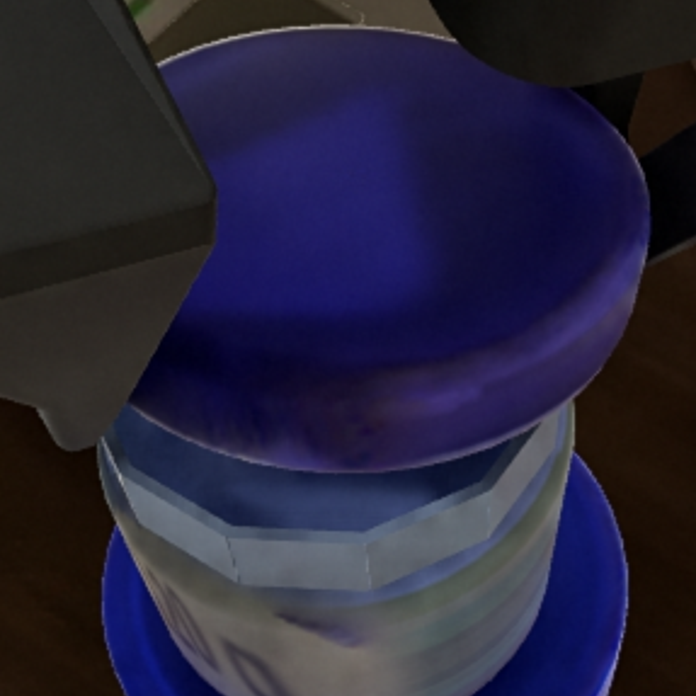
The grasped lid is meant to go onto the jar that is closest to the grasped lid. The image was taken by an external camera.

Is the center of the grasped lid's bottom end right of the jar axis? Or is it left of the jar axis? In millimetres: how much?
3.0 mm right
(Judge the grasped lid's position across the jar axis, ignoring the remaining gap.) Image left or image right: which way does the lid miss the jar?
Image right
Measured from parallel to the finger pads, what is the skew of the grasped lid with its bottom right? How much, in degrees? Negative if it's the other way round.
0.4
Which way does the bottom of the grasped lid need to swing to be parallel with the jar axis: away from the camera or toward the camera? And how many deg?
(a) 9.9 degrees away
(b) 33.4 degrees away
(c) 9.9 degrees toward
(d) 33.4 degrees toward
a
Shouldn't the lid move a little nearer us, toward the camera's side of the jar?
Yes
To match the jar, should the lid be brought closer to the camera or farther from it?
Closer
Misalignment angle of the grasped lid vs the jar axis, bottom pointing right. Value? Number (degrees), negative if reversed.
-6.4
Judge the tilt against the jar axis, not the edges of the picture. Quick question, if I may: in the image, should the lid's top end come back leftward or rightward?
It should come back 6.4° leftward.
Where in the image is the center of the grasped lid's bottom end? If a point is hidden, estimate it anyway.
(344, 282)
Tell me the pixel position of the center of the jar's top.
(322, 333)
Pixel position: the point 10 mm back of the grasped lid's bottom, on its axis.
(347, 201)
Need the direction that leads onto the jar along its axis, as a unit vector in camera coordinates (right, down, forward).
[0.04, 0.46, 0.89]
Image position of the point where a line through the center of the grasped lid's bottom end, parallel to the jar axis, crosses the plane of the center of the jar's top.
(348, 321)
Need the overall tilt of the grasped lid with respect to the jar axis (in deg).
11.8
